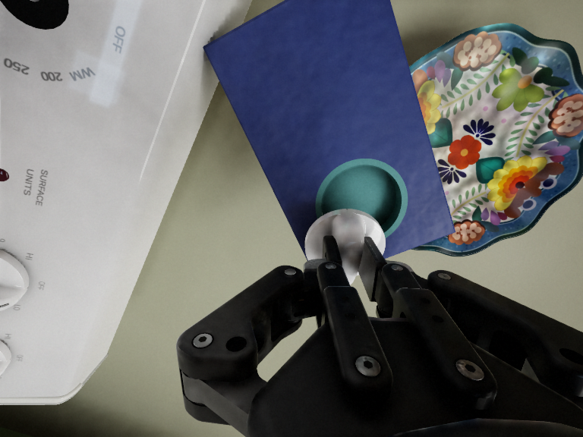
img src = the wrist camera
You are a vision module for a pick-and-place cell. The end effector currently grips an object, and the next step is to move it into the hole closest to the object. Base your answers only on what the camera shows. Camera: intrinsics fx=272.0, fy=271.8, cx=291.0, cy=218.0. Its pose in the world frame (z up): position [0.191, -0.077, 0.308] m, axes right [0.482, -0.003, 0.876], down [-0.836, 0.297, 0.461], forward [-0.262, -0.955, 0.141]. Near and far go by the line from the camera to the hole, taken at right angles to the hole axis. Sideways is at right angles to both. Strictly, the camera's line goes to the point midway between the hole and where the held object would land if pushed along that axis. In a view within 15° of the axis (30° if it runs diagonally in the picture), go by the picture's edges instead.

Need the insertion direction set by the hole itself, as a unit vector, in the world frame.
[0.04, -1.00, 0.00]

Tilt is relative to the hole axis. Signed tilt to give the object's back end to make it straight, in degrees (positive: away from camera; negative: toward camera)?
-9.4°

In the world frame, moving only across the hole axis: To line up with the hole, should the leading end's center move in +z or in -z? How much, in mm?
-z, 1.2 mm

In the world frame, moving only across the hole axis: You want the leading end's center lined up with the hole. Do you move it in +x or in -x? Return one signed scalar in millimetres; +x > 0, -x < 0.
25.7

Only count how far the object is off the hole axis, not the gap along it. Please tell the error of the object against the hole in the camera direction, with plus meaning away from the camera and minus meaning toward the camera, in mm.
+14.4 mm

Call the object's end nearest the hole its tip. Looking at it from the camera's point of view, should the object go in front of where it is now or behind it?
front

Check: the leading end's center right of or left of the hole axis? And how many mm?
left, 21.4 mm

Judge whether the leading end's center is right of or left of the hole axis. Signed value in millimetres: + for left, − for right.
21.4

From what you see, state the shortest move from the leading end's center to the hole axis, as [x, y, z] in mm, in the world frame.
[25.7, 1.1, -1.2]

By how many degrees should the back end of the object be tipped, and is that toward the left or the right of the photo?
4.7°, toward the right.

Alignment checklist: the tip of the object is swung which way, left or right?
right

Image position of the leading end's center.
(343, 243)

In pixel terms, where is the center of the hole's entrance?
(361, 204)

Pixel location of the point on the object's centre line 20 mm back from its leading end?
(348, 262)

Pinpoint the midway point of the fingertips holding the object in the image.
(344, 251)

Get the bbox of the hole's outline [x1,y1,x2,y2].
[321, 165, 401, 241]

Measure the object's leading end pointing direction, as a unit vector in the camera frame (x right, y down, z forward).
[0.01, -0.50, 0.87]

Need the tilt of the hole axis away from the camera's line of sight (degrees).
20.9 degrees

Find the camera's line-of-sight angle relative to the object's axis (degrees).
36.3 degrees

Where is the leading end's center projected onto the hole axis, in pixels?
(364, 209)

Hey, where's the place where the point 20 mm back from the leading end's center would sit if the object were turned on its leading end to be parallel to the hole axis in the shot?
(349, 257)

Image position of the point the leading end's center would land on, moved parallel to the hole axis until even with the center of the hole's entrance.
(341, 237)
